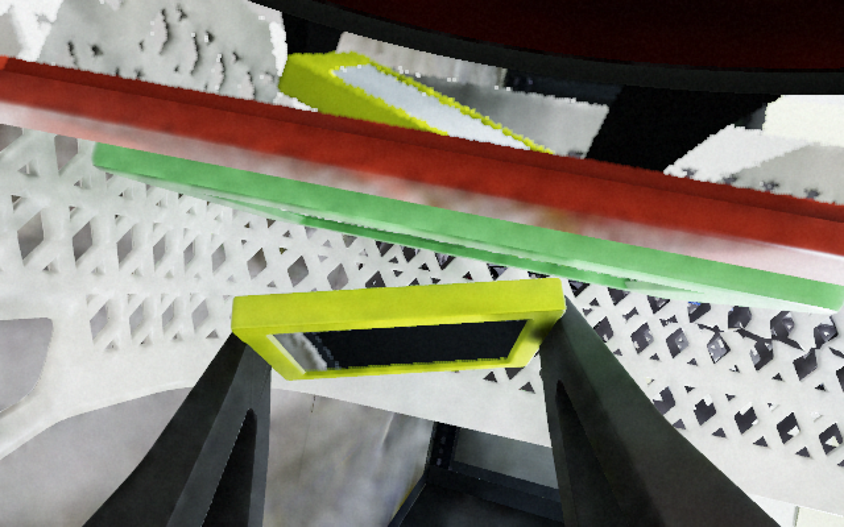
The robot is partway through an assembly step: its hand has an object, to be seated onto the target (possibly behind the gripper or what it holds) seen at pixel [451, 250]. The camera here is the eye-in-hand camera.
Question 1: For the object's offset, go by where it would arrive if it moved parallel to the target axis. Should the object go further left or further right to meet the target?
right

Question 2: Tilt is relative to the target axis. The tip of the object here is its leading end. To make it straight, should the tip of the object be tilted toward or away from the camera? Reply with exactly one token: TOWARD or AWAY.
TOWARD

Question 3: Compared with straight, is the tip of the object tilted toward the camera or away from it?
The tip is tilted 23° away from the camera.

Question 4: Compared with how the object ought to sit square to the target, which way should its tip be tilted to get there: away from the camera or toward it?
Toward it

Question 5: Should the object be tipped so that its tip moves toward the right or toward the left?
Its tip should move toward the right.

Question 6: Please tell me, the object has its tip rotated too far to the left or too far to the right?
Too far to the left.

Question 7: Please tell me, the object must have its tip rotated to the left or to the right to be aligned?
To the right.
